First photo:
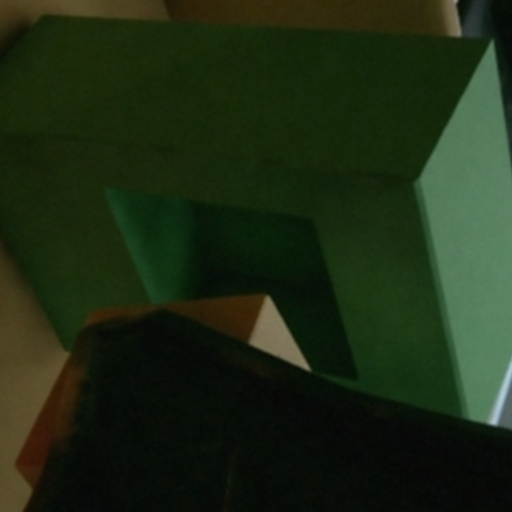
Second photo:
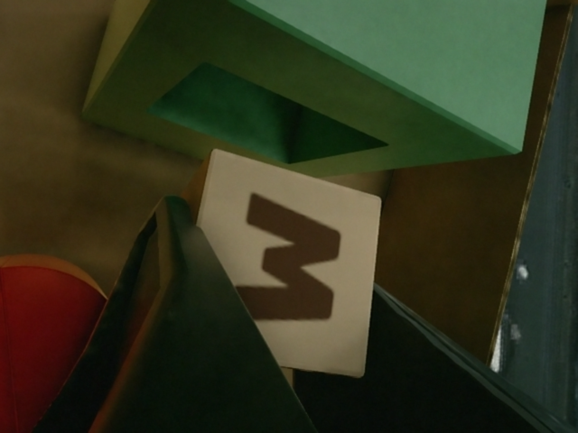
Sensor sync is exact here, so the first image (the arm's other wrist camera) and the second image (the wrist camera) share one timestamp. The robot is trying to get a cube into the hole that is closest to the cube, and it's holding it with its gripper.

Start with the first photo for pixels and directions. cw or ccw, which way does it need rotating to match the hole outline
cw
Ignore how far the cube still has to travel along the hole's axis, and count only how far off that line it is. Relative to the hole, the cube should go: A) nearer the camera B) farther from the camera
A
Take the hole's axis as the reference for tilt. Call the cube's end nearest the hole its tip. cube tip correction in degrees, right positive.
7
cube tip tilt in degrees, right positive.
-7
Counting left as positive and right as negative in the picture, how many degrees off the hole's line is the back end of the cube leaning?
-7°
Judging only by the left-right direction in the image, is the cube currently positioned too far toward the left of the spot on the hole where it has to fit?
No
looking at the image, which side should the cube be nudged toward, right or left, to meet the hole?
left
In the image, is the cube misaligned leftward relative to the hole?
No
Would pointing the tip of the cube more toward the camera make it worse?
No
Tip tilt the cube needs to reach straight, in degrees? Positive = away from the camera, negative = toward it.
-6°
